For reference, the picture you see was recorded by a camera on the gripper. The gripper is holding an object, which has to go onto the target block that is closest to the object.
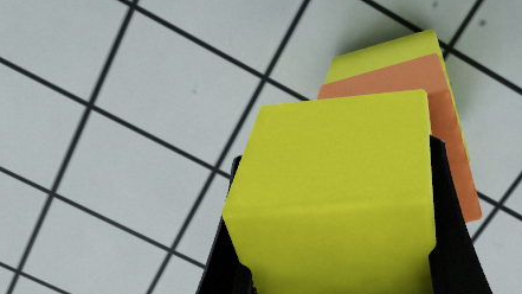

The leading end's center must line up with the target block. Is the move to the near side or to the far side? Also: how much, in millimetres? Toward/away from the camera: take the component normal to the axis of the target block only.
far side, 5.9 mm
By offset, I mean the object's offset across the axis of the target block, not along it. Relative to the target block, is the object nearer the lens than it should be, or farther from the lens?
Nearer
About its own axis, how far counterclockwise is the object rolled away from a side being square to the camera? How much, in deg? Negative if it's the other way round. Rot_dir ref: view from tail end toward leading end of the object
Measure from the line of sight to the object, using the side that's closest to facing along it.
15.0
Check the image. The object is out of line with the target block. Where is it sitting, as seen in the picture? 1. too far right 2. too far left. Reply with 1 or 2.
2
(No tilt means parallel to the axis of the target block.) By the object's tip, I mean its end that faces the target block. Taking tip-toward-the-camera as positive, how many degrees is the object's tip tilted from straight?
12.6 degrees
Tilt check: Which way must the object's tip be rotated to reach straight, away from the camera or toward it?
The tip must be rotated 12.6° away from the camera.
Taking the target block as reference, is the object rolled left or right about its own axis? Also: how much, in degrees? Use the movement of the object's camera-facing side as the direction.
right, 8.7°
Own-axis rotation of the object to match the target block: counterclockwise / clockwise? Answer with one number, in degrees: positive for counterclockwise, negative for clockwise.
8.7
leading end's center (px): [355, 163]
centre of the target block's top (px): [397, 176]
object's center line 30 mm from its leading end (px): [343, 263]
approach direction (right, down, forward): [0.02, -0.40, 0.92]
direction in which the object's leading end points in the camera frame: [0.05, -0.59, 0.81]
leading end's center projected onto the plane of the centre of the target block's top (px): [356, 151]
